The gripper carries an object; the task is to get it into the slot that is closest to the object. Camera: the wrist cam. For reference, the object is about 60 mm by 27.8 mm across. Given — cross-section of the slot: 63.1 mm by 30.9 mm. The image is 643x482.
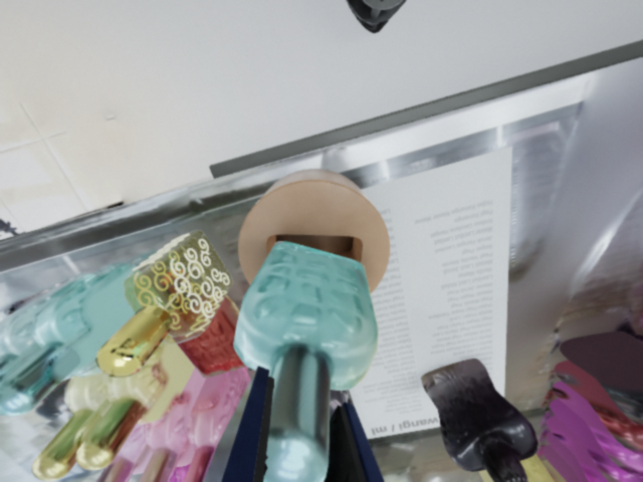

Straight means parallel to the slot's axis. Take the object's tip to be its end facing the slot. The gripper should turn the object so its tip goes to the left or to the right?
So the tip goes to the left.
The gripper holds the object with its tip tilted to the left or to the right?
The tip is tilted to the right.
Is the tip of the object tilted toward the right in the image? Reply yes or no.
yes
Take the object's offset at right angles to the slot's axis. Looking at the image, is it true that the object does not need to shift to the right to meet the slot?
Yes
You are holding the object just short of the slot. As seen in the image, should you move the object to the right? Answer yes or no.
No
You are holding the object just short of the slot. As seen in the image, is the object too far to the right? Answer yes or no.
Yes
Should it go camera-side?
Yes.
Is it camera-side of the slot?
No.
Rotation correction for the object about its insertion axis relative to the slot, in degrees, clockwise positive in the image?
-14
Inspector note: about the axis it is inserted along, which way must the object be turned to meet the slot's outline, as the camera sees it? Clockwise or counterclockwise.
counterclockwise
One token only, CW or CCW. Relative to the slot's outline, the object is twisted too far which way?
CW
